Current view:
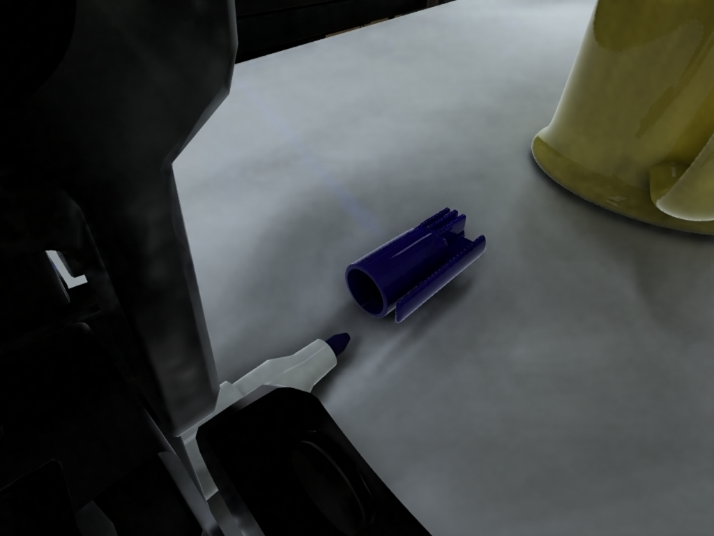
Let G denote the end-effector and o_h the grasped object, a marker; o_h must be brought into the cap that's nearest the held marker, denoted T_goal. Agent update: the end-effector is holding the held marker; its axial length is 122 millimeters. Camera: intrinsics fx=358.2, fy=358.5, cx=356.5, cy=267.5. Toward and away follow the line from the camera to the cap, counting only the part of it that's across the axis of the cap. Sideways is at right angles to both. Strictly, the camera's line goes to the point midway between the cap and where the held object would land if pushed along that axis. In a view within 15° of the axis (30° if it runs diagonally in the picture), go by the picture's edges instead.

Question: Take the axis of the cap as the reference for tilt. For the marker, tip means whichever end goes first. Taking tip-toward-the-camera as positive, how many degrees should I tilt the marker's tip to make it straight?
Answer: 6 degrees

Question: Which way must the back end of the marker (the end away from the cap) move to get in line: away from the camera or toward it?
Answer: Away from the camera

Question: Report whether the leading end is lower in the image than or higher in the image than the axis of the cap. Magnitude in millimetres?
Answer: 6 mm lower

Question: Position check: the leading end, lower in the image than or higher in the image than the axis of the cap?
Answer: lower
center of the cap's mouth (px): (364,291)
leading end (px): (348,335)
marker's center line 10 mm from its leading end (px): (317,358)
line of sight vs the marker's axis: 61°
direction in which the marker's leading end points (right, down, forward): [0.69, -0.43, 0.59]
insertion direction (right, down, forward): [0.74, -0.46, 0.50]

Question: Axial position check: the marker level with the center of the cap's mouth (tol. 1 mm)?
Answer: no
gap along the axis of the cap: 10 mm
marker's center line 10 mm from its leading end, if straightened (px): (315,359)
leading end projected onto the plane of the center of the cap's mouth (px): (377,313)
